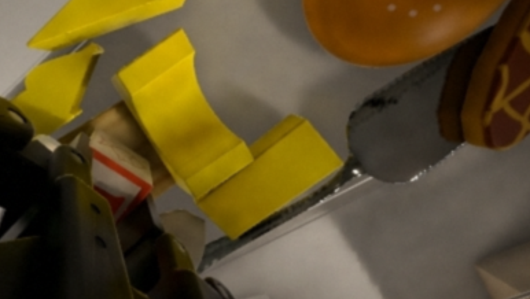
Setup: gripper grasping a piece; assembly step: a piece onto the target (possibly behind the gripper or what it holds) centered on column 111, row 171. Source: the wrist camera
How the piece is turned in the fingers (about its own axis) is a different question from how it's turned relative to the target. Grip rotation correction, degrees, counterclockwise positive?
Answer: -10.2°
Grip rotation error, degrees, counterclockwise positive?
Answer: +10.2°
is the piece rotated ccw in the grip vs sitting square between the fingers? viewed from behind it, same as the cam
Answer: yes
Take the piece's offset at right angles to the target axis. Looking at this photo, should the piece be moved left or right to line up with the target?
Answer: It should be moved right.
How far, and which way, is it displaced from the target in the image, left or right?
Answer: 2.9 mm left
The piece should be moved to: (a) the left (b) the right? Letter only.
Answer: b
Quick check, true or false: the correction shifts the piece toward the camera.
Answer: False
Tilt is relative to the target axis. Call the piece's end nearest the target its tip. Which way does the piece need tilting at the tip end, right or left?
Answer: Right
